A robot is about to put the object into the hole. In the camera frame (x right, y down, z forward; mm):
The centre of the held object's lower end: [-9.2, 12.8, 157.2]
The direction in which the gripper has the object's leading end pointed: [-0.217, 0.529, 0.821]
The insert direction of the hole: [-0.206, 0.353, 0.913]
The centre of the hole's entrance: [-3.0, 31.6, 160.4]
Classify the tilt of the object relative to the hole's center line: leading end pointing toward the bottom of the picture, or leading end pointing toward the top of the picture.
Down
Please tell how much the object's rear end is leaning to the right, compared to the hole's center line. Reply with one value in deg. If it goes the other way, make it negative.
0.9
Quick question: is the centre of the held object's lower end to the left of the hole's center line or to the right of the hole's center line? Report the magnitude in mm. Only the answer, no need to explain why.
Left, 8.0 mm
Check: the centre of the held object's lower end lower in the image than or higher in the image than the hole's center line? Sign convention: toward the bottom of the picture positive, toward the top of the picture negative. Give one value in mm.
-16.4
